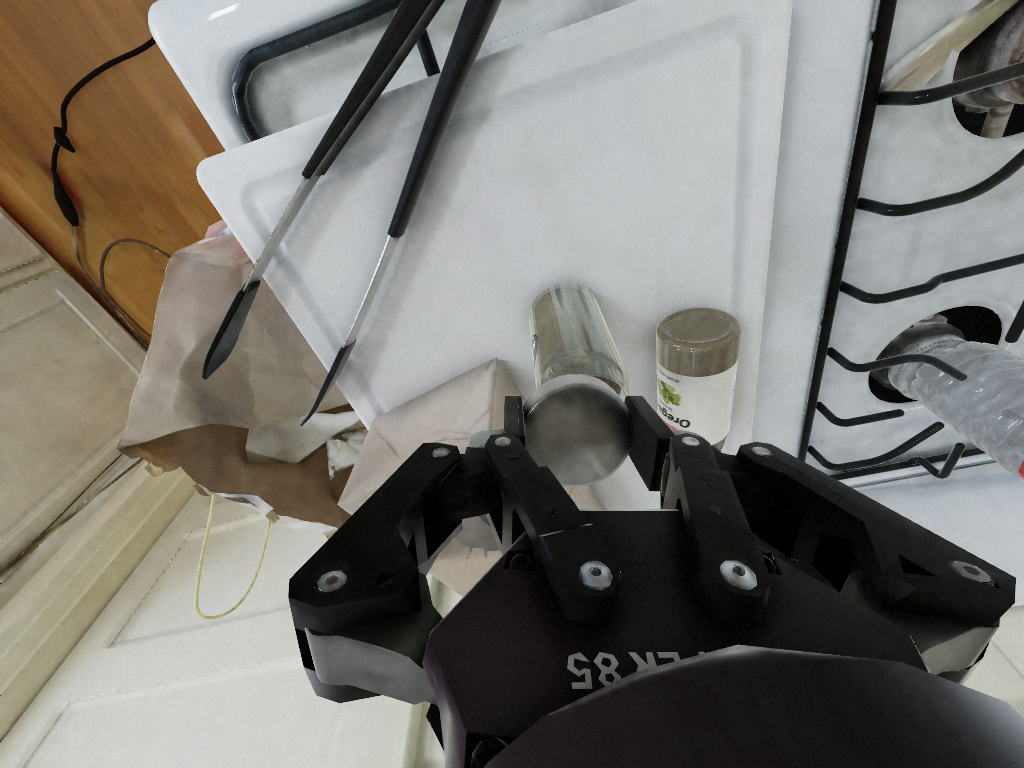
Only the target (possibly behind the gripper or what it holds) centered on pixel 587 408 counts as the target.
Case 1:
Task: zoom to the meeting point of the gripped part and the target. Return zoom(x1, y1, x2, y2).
zoom(470, 330, 700, 560)
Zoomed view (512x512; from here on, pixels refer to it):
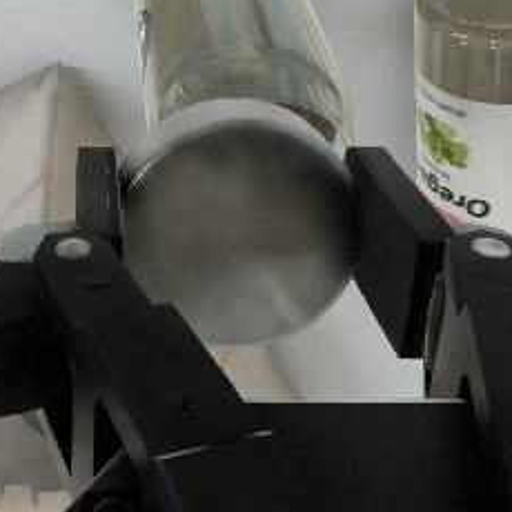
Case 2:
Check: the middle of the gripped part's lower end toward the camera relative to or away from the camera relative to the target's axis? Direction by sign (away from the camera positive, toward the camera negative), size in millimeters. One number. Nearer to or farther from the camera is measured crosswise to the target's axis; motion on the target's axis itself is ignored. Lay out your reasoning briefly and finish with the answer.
Leading end at [227, 211], target at [260, 175]
Gap along the axis ≈ 11.6 mm
Pushed straight on, it lands at [219, 171]
Its miss has a component of 12.1 px toward the camera
Scale that way ≈ 3.8 px/mm
Offset = 12.1 / 3.8 = 3.2 mm
So: -3.2
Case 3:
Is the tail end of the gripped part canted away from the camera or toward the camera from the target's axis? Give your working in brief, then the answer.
Leading end at [227, 211]
10 mm back along its center line: [237, 233]
If it were straight, that would be at [235, 249]
The difference has a component of 13.1 px toward the camera
At about 4.0 px/mm, that's 13.1 / 4.0 = 3.3 mm
Its tail end leans asin(3.3 / 10) = 19° that way, so its leading end points away from the camera
So: Toward
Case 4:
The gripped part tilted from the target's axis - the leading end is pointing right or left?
Left
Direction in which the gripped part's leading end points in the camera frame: [-0.03, -0.29, 0.96]
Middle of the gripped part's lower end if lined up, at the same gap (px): [271, 215]
